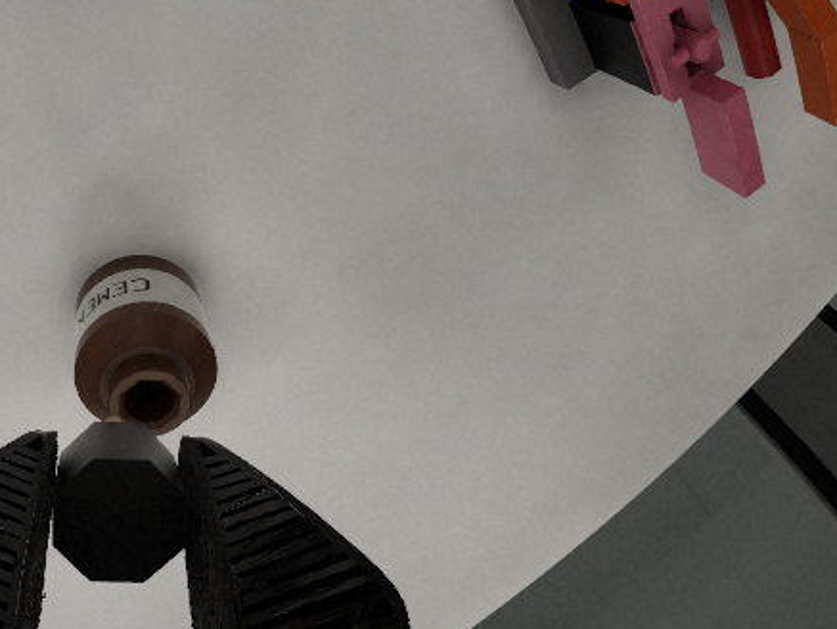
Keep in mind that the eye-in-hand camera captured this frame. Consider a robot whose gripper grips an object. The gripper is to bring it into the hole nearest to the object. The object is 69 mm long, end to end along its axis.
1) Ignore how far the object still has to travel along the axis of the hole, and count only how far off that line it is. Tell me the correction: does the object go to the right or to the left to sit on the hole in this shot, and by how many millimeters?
To the right, 10 millimeters
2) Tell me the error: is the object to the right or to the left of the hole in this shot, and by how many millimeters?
To the left, 10 millimeters
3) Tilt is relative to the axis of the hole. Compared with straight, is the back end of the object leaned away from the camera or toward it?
Toward the camera
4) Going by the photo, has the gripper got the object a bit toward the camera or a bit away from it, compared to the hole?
A bit toward the camera, 2 mm.
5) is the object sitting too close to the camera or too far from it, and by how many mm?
too close to the camera, 2 mm
